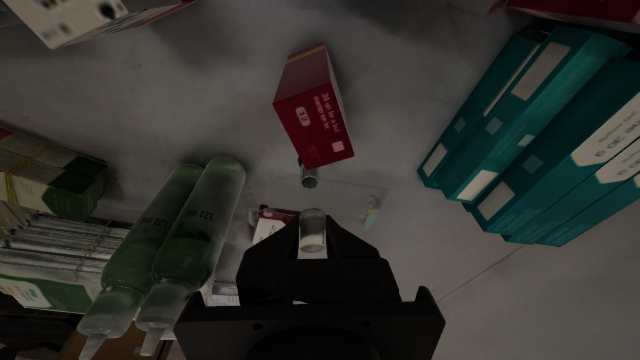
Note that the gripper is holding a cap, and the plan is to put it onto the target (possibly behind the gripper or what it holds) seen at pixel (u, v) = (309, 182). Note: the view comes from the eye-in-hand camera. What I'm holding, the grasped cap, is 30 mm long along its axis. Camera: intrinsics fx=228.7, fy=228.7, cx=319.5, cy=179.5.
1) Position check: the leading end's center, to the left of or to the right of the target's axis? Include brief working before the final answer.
Leading end at (312, 214), target at (309, 182)
Gap along the axis ≈ 25.5 mm
Pushed straight on, it lands at (312, 192)
Its miss has a component of 3.1 px right
Scale that way ≈ 1.12 px/mm
Offset = 3.1 / 1.12 = 2.8 mm
Answer: right

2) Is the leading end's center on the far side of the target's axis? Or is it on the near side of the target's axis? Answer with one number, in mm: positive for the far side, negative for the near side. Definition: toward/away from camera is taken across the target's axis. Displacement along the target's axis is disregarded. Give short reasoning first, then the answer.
Leading end at (312, 214), target at (309, 182)
Gap along the axis ≈ 25.5 mm
Pushed straight on, it lands at (312, 192)
Its miss has a component of 9.8 px to the far side
Scale that way ≈ 0.82 px/mm
Offset = 9.8 / 0.82 = 12.0 mm
Answer: 12.0

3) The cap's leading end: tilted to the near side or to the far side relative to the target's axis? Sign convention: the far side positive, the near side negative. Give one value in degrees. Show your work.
If it were straight, the cap would be seen about 50° from end-on
It's seen about 61° from end-on
Its back end leans 61 - 50 = 11° to the far side, so its leading end points to the near side
Answer: -11

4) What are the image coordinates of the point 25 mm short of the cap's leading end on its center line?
(312, 243)

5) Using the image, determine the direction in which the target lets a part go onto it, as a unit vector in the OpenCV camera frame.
[-0.02, -0.66, 0.75]

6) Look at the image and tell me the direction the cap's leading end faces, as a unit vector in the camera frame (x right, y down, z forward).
[-0.01, -0.79, 0.61]

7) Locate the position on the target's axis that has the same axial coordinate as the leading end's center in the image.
(309, 204)
